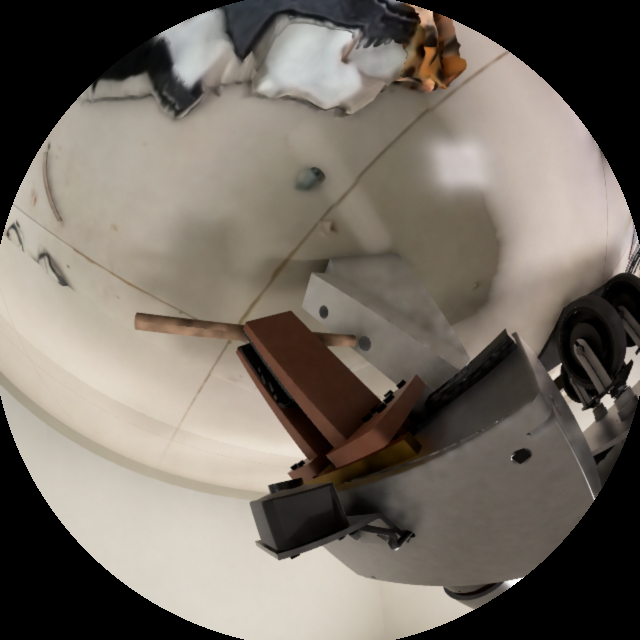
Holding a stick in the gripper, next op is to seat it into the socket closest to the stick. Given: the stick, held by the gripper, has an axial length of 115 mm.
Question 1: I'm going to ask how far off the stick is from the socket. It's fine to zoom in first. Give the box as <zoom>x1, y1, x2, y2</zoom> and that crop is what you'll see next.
<zoom>290, 280, 390, 380</zoom>
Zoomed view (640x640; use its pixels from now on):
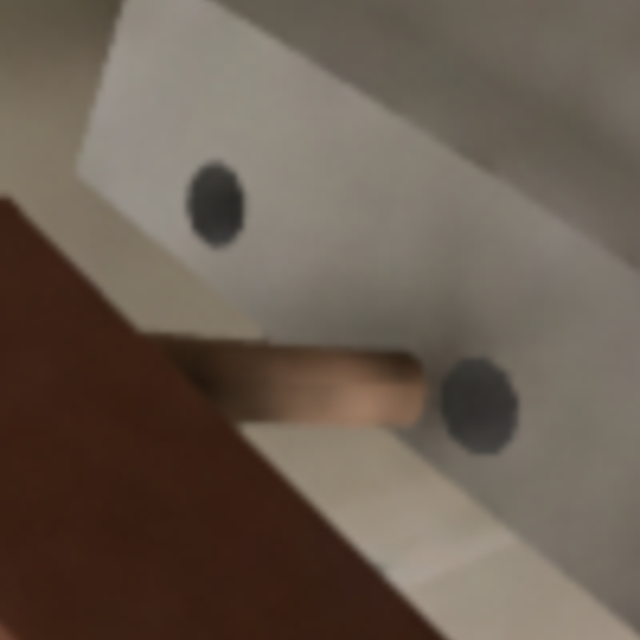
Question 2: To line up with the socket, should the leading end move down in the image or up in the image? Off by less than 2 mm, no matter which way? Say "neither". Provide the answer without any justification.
down
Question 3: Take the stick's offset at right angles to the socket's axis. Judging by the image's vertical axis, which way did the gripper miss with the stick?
Up
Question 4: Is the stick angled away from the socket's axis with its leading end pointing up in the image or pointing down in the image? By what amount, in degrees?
down, 13°
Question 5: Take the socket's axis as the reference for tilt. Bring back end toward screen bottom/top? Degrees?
Toward screen bottom, 13°
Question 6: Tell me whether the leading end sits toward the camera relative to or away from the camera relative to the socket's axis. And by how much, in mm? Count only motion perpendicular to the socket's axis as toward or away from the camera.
away, 6.0 mm
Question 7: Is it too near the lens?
No
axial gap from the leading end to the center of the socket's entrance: 2.8 mm
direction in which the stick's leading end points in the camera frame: [0.85, 0.10, 0.52]
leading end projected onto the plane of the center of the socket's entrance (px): (422, 383)
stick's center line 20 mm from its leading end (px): (223, 376)
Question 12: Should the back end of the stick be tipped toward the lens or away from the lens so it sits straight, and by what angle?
Toward the lens, 8°
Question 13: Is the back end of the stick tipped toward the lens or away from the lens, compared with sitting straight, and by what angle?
Away from the lens, 8°
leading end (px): (403, 388)
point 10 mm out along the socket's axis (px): (410, 424)
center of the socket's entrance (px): (478, 406)
